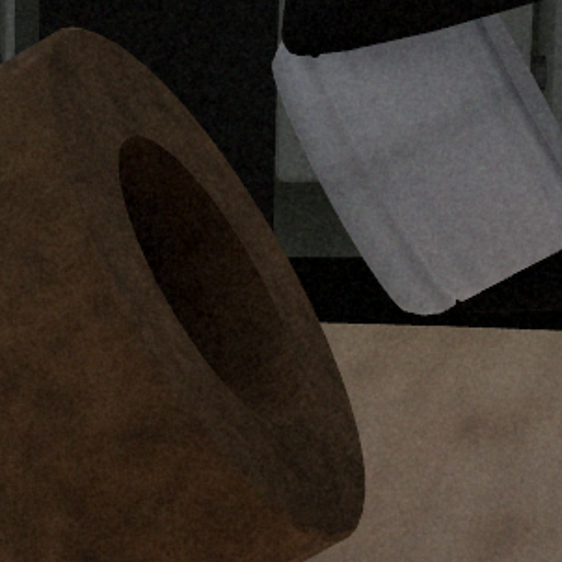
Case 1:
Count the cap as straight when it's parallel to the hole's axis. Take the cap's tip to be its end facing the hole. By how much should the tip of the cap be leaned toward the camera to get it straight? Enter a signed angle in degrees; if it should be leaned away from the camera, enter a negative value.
-8°

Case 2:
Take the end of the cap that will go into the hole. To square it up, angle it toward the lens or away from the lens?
Away from the lens

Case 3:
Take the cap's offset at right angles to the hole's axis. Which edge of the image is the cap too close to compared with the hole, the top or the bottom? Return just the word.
top

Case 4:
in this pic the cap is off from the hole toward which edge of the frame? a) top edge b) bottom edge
a

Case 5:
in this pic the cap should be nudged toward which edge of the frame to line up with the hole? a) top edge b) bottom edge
b

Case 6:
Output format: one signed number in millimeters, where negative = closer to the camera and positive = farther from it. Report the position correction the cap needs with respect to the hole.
9.7
